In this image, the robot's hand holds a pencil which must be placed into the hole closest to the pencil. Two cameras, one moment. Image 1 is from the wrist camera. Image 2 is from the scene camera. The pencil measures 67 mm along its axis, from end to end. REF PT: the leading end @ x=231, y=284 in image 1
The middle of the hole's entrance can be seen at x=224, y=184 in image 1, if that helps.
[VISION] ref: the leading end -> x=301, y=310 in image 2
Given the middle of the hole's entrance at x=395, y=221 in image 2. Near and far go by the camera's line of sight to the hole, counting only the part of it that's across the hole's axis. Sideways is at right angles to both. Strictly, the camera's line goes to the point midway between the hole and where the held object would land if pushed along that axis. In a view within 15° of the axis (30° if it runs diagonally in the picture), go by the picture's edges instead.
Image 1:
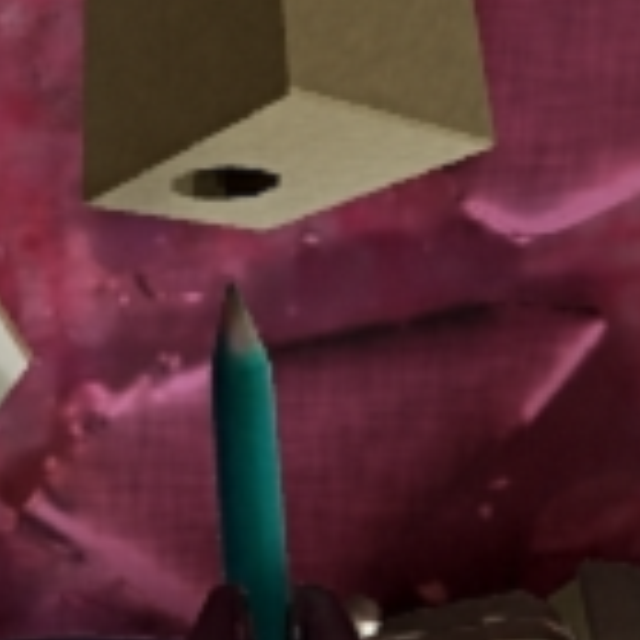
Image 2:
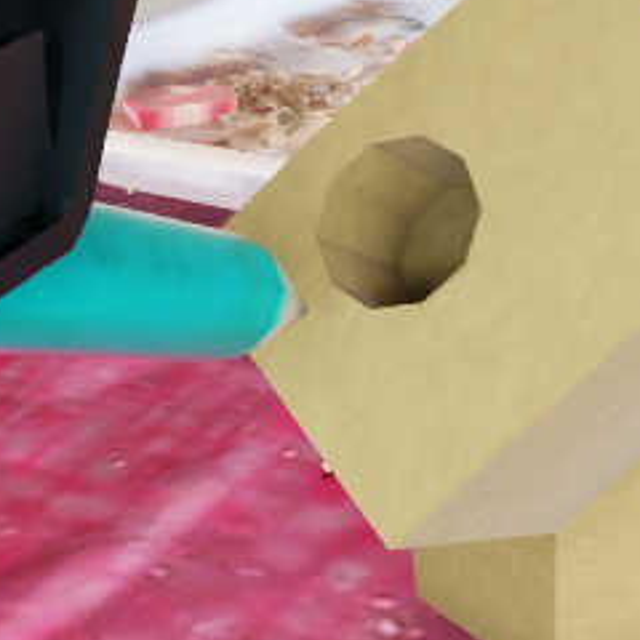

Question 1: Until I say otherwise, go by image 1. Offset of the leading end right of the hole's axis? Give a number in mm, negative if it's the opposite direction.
+0.2
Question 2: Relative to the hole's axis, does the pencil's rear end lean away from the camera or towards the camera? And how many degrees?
3.1° away
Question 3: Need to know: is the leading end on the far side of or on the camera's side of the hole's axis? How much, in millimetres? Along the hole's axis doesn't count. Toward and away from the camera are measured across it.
7.5 mm to the far side
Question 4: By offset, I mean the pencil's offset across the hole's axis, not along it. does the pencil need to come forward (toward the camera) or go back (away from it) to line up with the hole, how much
forward, 7.5 mm
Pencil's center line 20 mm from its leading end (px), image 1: x=244, y=470
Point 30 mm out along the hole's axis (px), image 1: x=237, y=477
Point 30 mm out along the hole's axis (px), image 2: x=132, y=102
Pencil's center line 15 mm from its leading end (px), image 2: x=161, y=290
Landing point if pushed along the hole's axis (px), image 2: x=370, y=328
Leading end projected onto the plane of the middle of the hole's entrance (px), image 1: x=227, y=203
